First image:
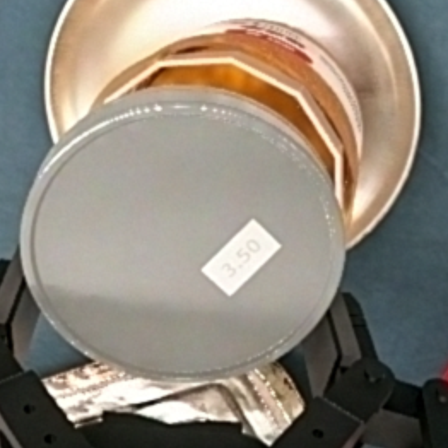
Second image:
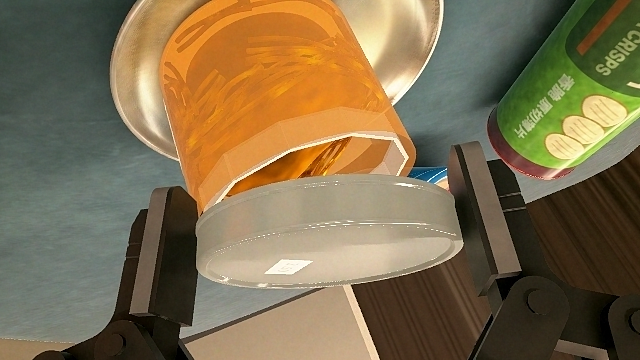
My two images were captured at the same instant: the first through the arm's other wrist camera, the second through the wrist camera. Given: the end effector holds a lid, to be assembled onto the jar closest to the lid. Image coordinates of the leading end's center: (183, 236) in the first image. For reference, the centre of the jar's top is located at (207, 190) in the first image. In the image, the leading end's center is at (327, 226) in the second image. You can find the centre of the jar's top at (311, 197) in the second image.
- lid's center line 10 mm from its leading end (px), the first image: (182, 255)
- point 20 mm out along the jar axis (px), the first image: (188, 219)
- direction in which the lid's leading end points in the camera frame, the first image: [0.01, -0.56, 0.83]
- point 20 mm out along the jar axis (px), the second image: (330, 247)
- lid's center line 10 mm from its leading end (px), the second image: (329, 255)
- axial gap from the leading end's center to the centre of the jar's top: 15.2 mm
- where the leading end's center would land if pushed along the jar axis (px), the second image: (312, 187)
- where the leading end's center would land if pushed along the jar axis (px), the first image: (197, 214)
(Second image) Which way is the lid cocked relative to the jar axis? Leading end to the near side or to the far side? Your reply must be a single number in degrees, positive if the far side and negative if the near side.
0
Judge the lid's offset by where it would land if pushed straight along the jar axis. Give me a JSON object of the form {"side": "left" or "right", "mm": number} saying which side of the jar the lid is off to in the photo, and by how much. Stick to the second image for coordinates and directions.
{"side": "right", "mm": 1.6}
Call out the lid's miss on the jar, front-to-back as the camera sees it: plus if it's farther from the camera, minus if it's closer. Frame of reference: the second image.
-8.2 mm
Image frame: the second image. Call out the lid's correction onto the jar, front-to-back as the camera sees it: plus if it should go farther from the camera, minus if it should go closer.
+8.2 mm
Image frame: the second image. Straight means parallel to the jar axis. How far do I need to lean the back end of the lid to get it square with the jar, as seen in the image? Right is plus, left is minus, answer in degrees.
15°
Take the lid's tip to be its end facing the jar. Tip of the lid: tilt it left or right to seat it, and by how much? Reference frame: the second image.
Left by 15°
